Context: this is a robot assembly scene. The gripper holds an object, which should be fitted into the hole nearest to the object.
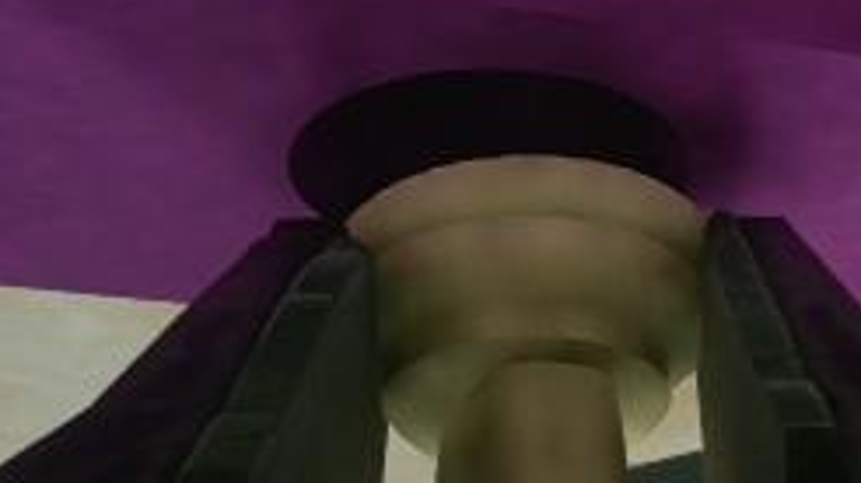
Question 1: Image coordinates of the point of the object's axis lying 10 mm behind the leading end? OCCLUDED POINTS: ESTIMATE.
[527, 394]
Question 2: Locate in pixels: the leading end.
[526, 251]
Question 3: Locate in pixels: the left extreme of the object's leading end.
[332, 252]
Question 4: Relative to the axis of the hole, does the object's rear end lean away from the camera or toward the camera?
Toward
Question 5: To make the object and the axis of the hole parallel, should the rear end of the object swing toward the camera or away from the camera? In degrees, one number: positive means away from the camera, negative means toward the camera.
+2.8
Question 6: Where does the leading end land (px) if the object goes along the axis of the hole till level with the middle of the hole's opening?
[527, 183]
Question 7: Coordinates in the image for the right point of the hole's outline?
[691, 172]
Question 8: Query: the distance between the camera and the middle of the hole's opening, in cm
15.2 cm
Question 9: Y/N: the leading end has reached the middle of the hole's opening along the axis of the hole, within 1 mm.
No
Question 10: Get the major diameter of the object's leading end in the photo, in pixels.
387
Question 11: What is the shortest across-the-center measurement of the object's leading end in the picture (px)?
189
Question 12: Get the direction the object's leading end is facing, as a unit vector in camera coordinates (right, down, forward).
[-0.05, -0.78, 0.62]
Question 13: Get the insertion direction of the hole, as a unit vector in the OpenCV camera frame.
[-0.03, -0.81, 0.59]
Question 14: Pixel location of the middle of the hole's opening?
[490, 171]
